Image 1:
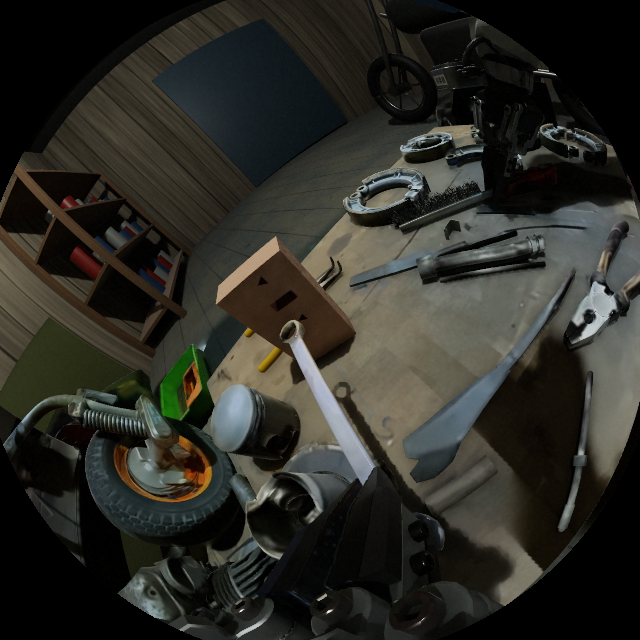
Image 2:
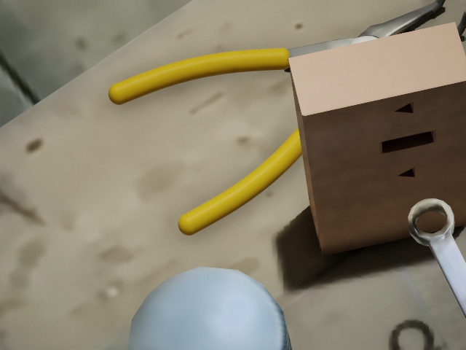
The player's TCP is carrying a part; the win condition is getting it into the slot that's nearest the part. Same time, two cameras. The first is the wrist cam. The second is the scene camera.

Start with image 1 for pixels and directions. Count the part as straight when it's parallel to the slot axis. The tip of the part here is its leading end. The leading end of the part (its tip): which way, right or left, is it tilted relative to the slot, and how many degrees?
Left, 8°
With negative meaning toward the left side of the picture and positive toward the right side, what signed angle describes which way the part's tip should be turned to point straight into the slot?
+8°
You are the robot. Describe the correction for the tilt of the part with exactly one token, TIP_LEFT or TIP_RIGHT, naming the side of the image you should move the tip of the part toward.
TIP_RIGHT
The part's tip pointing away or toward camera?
away
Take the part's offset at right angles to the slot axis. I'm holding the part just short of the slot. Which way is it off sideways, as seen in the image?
Left.
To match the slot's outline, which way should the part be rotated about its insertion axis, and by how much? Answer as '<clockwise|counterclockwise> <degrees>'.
clockwise 4
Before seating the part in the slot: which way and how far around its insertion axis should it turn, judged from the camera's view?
clockwise 4°
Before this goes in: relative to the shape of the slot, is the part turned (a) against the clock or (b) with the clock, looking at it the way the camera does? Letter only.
a
